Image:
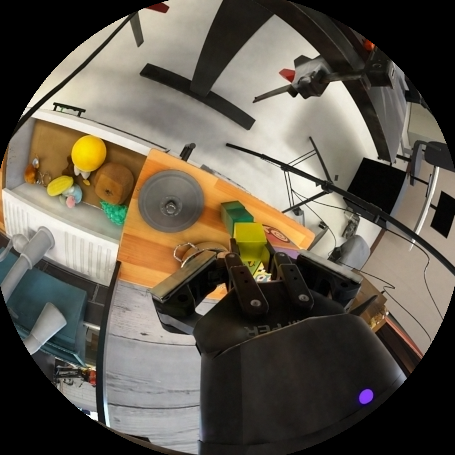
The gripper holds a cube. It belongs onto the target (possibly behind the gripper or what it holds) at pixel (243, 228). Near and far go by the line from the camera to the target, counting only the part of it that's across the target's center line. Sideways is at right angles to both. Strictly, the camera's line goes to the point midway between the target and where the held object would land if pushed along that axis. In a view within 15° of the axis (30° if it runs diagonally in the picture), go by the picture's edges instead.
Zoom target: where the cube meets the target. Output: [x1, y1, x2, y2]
[190, 180, 290, 280]
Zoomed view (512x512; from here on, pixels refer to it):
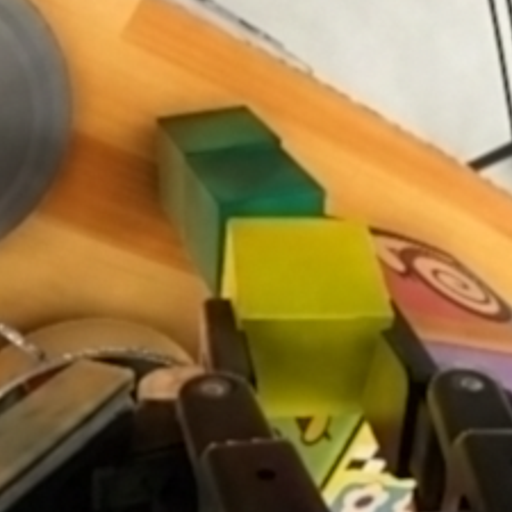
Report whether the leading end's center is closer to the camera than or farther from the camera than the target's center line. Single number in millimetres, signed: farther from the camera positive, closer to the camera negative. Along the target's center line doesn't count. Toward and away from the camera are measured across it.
-13.4
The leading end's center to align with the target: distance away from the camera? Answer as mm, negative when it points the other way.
13.4
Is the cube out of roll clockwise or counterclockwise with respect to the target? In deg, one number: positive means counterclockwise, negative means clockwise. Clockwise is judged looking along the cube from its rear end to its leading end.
0
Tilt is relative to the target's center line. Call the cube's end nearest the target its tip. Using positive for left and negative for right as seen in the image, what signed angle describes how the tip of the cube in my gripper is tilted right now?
-19°
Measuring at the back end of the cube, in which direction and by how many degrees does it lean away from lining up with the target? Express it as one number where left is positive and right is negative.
+19°
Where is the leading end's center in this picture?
[290, 271]
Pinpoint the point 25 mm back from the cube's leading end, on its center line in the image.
[305, 357]
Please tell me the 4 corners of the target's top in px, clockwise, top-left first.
[218, 203], [328, 189], [318, 286], [215, 304]
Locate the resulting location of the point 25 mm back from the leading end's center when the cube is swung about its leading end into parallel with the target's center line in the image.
[340, 335]
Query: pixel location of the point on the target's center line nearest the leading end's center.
[317, 306]
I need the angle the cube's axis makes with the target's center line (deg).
19°
